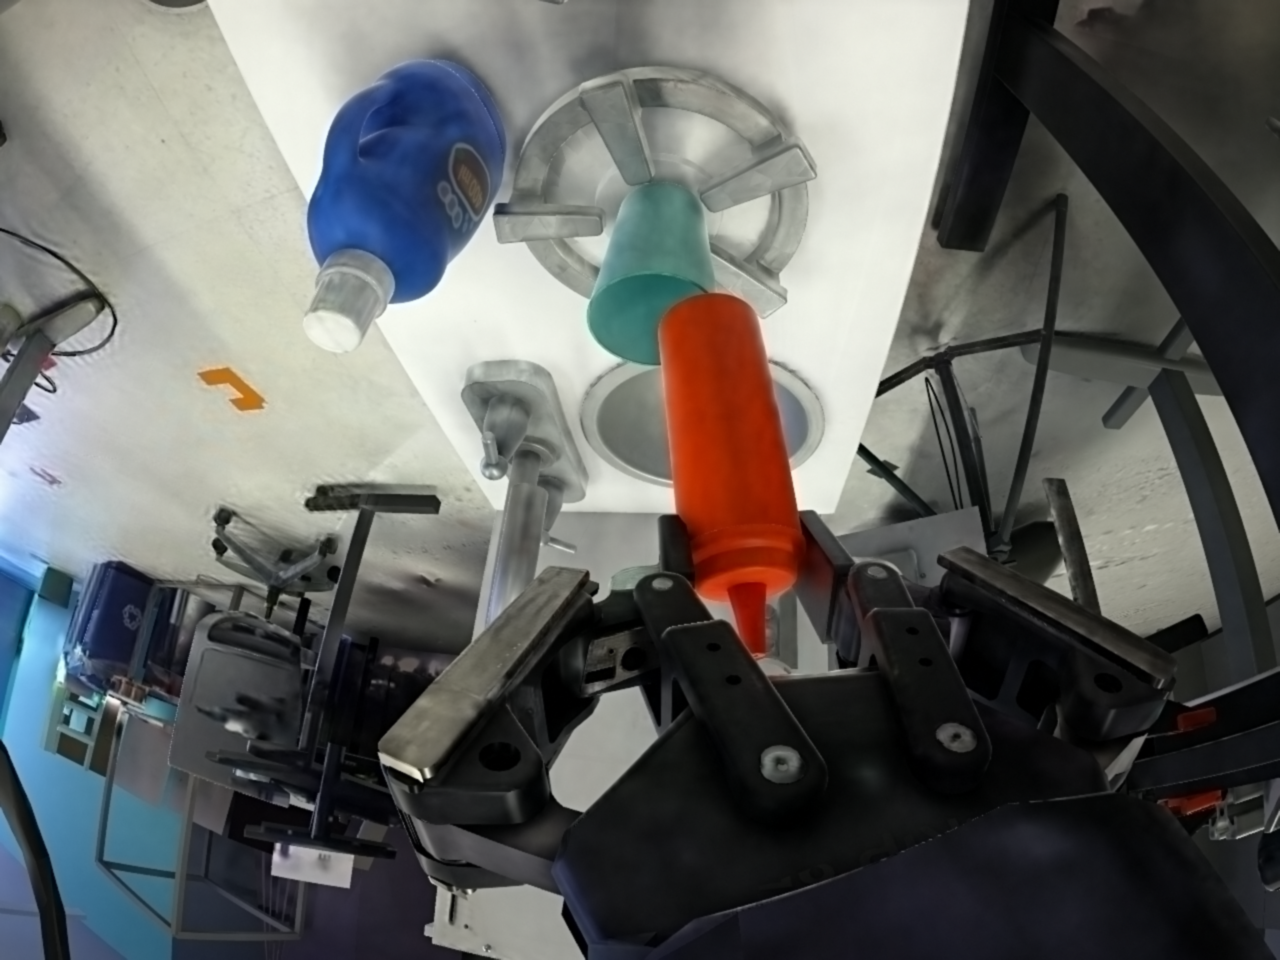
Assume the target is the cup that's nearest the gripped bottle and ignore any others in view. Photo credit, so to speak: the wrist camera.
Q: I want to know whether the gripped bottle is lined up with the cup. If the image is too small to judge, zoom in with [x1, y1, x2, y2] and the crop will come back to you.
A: [420, 150, 1010, 740]
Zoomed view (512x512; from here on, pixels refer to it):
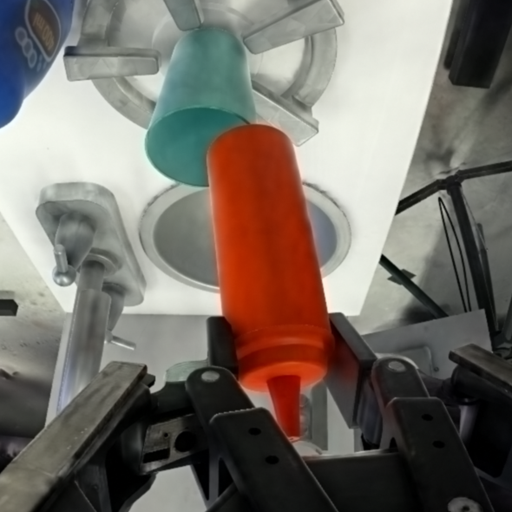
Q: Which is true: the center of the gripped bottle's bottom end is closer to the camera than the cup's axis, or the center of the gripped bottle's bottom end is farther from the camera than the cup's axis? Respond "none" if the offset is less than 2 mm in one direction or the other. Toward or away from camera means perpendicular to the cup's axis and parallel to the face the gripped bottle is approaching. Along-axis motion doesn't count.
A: closer
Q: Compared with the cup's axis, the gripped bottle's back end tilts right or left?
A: right
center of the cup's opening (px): [202, 149]
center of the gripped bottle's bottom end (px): [250, 154]
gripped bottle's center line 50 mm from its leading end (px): [267, 260]
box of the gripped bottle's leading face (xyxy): [206, 122, 293, 183]
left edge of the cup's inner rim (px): [147, 148]
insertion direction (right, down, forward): [0.07, -0.87, 0.50]
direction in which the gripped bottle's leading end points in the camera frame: [-0.05, -0.87, 0.49]
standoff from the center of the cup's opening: 7.2 mm
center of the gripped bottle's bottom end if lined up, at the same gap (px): [201, 162]
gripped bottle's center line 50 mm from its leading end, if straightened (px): [249, 260]
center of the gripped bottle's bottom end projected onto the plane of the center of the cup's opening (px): [250, 141]
